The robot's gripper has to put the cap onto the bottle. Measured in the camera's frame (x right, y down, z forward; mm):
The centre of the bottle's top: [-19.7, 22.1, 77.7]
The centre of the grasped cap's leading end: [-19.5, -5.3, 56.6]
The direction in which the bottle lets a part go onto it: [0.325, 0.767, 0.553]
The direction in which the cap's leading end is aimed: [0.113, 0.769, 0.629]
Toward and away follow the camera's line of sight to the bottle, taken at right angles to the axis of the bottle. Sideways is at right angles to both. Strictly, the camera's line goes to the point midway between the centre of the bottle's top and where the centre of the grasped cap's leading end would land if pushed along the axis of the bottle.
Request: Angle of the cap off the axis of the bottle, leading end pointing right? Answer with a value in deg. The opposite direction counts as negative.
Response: -8

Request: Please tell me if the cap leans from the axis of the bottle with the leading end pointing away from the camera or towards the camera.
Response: away

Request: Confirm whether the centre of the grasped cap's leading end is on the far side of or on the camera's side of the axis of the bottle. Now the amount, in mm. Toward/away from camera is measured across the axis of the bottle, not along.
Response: camera's side, 7.3 mm

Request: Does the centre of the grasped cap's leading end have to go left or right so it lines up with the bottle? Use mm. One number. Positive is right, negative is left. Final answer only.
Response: -8.9
